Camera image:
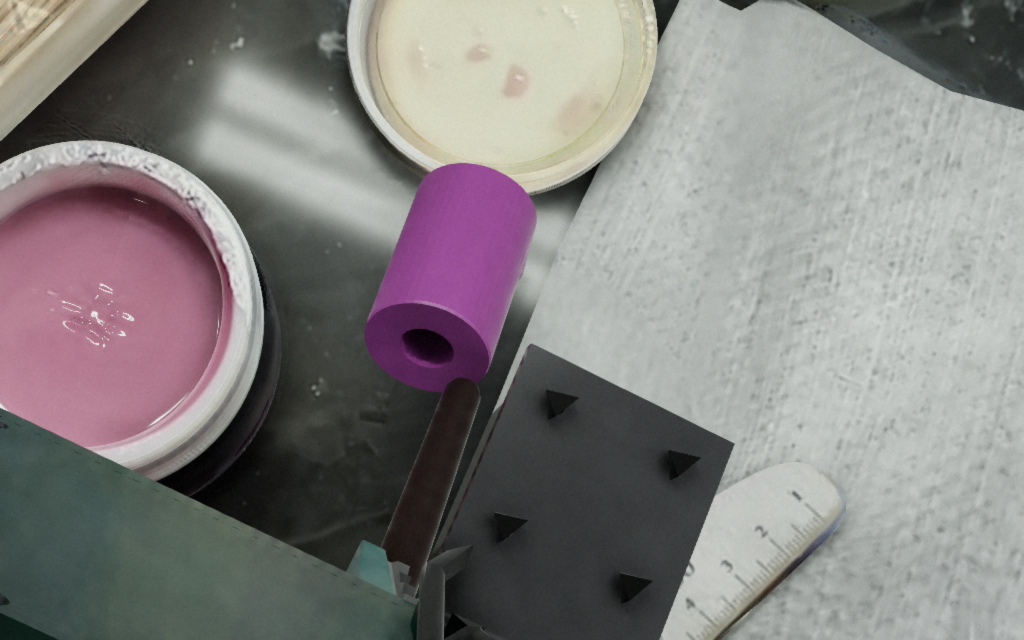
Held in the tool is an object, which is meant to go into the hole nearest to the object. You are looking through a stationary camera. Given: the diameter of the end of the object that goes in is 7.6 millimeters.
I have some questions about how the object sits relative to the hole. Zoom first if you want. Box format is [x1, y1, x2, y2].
[400, 300, 610, 510]
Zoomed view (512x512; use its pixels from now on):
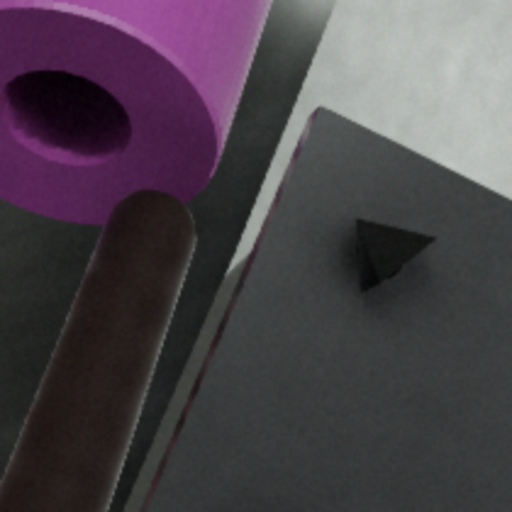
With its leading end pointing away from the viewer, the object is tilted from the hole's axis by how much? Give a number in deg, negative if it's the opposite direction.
0
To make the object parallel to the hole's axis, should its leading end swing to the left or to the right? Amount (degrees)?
1° left
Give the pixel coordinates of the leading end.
[159, 209]
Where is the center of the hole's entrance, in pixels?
[64, 118]
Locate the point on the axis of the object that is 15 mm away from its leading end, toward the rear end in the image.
[103, 363]
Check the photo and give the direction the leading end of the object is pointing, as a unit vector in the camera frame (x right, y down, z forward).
[0.25, -0.70, 0.67]
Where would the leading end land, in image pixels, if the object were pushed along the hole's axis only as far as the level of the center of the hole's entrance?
[178, 152]
